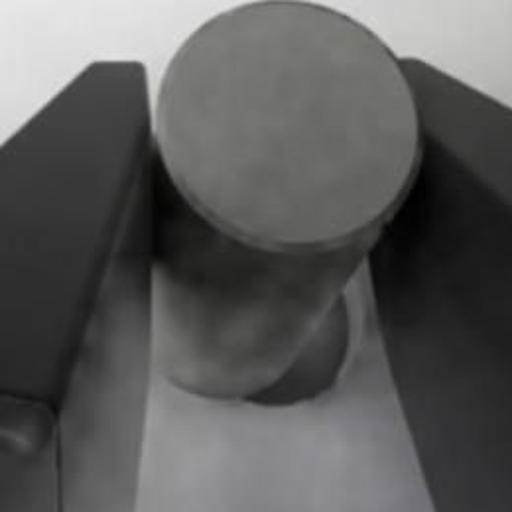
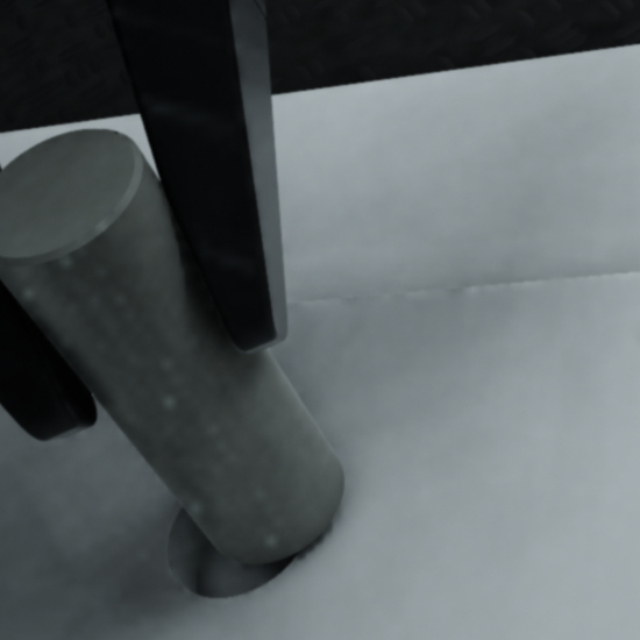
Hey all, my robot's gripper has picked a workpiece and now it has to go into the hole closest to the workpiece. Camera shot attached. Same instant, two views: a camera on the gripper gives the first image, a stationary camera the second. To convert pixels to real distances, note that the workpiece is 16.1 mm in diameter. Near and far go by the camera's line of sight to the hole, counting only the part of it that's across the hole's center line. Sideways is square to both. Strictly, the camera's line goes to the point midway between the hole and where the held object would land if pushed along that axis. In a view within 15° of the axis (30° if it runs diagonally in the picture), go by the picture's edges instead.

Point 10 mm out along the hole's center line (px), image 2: [199, 474]
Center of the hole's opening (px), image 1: [269, 306]
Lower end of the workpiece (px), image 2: [276, 500]
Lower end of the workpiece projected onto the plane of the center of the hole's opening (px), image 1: [216, 309]
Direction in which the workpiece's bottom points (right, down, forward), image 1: [0.00, 0.46, 0.89]
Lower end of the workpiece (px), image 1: [217, 307]
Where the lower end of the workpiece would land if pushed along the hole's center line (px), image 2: [279, 504]
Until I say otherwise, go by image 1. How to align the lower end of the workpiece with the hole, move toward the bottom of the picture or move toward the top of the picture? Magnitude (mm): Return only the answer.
Up, 0.3 mm
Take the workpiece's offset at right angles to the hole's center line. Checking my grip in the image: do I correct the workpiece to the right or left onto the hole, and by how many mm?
Right, 4.8 mm
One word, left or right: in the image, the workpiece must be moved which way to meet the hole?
right
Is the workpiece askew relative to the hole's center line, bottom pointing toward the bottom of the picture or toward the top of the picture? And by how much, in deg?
Down, 1 degree
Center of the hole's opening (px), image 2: [240, 525]
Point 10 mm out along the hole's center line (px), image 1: [285, 280]
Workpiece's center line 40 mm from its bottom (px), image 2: [105, 262]
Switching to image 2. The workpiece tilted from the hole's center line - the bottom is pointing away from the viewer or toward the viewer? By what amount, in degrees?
Away, 1 degree
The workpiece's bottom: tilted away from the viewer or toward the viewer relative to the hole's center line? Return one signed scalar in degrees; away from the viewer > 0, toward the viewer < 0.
1
